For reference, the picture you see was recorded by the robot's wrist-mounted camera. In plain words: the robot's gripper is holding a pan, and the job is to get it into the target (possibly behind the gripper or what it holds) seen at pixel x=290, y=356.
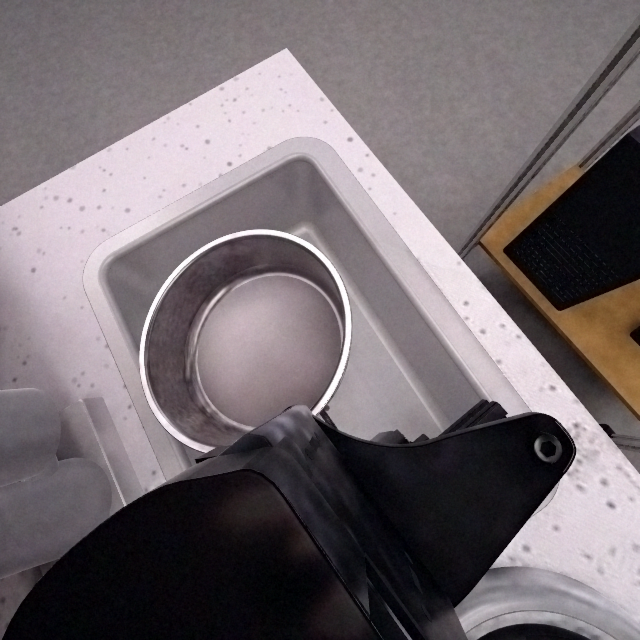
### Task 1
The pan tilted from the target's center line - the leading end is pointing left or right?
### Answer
right

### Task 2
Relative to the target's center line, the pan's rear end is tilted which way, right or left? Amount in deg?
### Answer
left, 11°

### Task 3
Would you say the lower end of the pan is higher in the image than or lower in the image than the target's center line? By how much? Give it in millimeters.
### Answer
higher, 2 mm

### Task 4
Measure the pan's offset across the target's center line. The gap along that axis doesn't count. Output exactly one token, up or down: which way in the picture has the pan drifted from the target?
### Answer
up

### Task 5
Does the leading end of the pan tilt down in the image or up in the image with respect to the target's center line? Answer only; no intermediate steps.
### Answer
down

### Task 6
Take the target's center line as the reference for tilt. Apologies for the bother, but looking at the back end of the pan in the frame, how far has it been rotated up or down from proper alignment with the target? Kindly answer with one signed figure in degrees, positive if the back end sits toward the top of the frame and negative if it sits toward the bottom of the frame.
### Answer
+4°

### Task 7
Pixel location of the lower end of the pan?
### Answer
x=265, y=346

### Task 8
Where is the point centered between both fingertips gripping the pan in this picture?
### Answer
x=354, y=486

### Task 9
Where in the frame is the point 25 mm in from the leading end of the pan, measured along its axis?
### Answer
x=242, y=333

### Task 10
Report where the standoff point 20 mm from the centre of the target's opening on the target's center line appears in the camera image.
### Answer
x=284, y=352

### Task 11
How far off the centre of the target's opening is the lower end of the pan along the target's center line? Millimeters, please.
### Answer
Hard to tell when looking along the axis: roughly 17 to 37 mm. A look from the side would settle it.

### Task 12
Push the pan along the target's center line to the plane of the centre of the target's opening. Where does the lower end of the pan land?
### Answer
x=275, y=353

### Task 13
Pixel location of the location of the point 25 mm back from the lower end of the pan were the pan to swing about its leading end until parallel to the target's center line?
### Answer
x=252, y=337
